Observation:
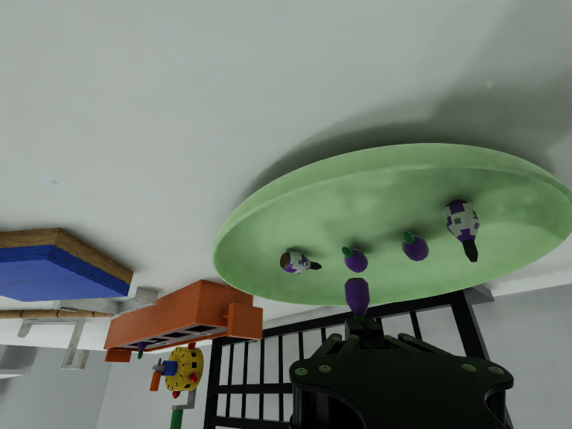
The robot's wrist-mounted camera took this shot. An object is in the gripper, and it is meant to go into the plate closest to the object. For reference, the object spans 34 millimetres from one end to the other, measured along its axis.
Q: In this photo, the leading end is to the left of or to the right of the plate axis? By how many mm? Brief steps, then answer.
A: Leading end at [355, 279], plate at [372, 268]
Gap along the axis ≈ 1.8 mm
Pushed straight in, it lands at [355, 276]
Its miss has a component of 18.1 px to the left
Scale that way ≈ 1.6 px/mm
Offset = 18.1 / 1.6 = 11.3 mm
Answer: Left, 11.3 mm
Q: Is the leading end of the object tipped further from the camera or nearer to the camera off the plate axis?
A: Nearer
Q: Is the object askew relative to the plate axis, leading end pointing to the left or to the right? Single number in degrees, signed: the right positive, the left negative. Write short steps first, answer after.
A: Leading end at [355, 279]
20 mm back along its center line: [358, 310]
If it were straight, that would be at [360, 310]
The difference has a component of 1.6 px to the left
At about 1.62 px/mm, that's 1.6 / 1.62 = 1.0 mm
Its tail end leans asin(1.0 / 20) = 3° that way, so its leading end points to the right
Answer: 3
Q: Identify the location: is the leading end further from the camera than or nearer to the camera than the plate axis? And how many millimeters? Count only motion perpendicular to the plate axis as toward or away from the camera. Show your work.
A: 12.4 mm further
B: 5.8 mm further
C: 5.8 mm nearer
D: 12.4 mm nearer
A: Leading end at [355, 279], plate at [372, 268]
Gap along the axis ≈ 1.8 mm
Pushed straight in, it lands at [355, 276]
Its miss has a component of 6.3 px further from the camera
Scale that way ≈ 0.51 px/mm
Offset = 6.3 / 0.51 = 12.4 mm
Answer: A
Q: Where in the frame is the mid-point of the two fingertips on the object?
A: [357, 331]
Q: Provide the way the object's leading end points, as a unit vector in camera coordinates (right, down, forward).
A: [-0.01, -0.92, 0.39]
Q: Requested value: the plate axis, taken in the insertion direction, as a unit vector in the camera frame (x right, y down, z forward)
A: [-0.02, -0.86, 0.51]
